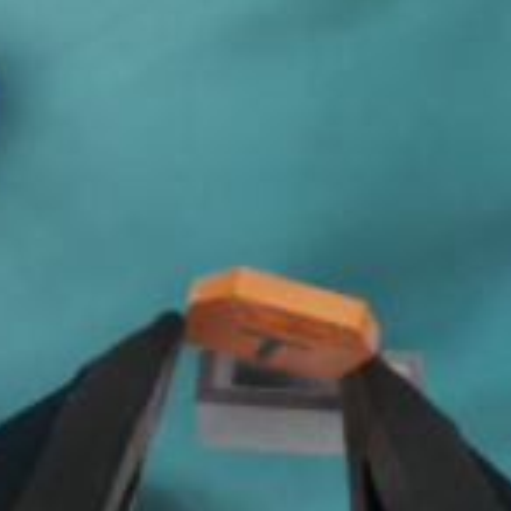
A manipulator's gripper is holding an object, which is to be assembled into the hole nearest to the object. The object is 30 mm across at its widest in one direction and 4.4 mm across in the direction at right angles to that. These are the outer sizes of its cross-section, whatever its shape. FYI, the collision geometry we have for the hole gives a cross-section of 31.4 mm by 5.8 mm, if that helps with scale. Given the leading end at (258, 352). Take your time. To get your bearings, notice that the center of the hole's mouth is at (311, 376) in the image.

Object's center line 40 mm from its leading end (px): (291, 310)
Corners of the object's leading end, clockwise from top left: (187, 320), (334, 361), (329, 383), (180, 341)
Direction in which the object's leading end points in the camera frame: [-0.15, 0.32, 0.93]
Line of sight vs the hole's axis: 17 deg
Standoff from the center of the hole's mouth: 4.6 mm
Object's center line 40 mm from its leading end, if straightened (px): (269, 272)
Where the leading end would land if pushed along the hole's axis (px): (257, 359)
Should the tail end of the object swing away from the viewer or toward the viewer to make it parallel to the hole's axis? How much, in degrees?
Away, 7 deg
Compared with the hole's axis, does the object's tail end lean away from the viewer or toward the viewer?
Toward
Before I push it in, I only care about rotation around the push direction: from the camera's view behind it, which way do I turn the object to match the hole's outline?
Counterclockwise
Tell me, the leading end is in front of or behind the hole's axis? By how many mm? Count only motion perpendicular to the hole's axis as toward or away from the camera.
Behind, 0.7 mm
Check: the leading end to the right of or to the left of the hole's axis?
Left
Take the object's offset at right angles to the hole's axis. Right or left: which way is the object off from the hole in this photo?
It's off to the left.
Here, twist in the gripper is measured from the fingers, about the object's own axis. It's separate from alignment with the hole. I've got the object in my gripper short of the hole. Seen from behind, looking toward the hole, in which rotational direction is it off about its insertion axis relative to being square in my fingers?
Clockwise
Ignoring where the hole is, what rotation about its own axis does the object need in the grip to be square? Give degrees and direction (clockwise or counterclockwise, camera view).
7° counterclockwise
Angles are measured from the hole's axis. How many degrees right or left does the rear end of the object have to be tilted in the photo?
6° left.
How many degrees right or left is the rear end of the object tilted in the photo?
6° right.
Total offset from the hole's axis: 11.4 mm
